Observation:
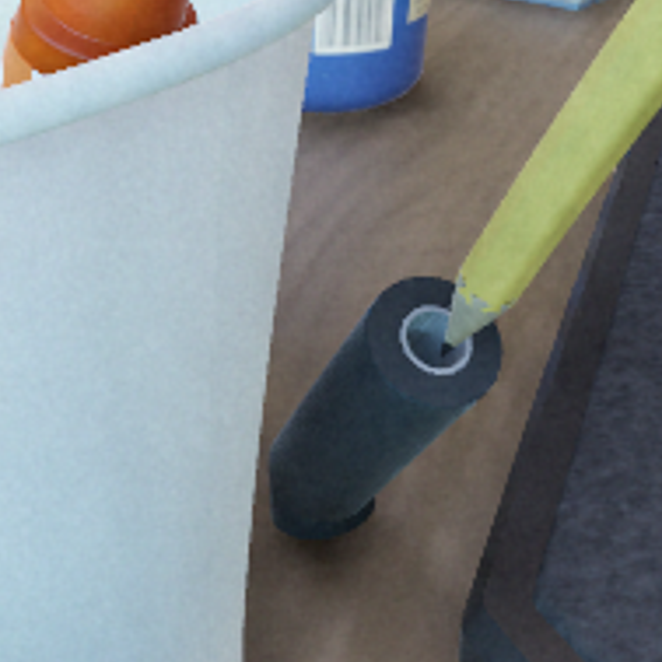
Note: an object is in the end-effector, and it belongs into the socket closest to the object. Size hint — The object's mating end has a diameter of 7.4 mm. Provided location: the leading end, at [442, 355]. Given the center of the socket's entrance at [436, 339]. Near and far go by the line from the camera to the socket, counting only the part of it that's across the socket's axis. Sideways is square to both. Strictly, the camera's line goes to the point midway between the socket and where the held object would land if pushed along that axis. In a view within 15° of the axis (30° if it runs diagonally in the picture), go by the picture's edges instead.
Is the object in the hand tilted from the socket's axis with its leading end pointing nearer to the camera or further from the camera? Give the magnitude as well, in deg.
2.9° nearer

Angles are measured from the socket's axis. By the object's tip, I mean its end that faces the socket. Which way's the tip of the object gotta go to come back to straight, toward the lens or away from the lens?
Away

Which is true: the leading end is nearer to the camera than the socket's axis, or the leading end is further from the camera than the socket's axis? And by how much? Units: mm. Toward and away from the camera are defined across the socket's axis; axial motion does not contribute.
2 mm nearer

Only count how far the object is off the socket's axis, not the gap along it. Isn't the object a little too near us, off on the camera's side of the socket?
Yes

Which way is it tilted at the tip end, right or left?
right

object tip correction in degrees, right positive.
-6.4

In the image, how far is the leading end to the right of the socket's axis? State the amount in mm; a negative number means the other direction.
+2

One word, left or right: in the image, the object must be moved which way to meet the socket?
left
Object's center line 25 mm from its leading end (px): [517, 241]
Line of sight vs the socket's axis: 33.7°
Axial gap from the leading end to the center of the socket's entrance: 1 mm
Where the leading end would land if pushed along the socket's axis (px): [439, 358]
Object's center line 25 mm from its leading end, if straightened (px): [530, 264]
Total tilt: 7.0°
